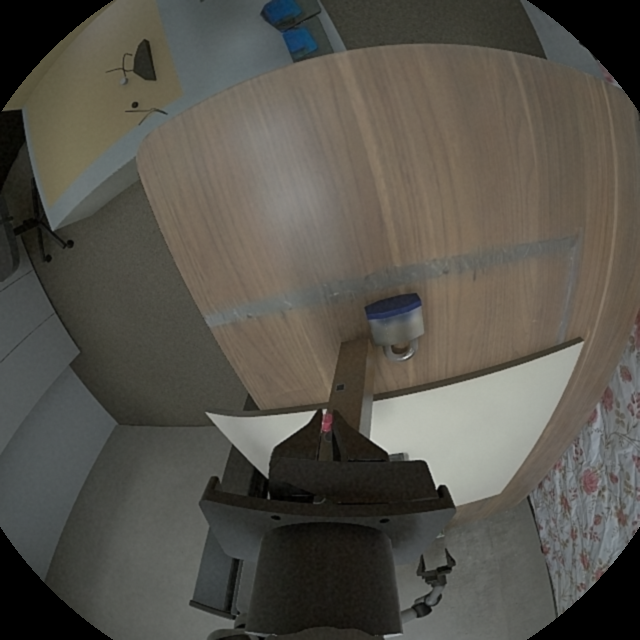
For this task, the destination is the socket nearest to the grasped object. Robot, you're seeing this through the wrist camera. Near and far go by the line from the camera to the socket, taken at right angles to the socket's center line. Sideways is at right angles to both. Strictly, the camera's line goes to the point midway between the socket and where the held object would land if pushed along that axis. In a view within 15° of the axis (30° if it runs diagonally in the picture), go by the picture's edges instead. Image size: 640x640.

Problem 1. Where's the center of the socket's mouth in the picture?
[330, 435]
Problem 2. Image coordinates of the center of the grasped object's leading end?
[326, 427]
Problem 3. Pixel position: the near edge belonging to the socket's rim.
[333, 439]
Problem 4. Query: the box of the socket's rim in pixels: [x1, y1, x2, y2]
[325, 430, 336, 441]
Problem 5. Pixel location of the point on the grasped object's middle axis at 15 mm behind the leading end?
[327, 416]
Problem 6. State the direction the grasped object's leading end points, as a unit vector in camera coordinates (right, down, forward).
[-0.04, 0.82, 0.57]
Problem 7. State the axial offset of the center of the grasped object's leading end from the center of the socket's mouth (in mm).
11.4
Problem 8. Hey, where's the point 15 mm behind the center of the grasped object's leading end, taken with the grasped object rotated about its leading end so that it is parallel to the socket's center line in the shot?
[318, 416]
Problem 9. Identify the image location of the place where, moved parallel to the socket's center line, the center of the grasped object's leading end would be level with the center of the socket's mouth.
[331, 435]
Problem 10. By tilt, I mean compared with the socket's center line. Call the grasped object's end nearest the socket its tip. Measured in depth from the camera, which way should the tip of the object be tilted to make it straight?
Toward the camera
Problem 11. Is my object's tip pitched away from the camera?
Yes.
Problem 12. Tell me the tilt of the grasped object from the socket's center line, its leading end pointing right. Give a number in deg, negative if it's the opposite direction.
-20
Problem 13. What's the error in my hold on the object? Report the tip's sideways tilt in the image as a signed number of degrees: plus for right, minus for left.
-20°
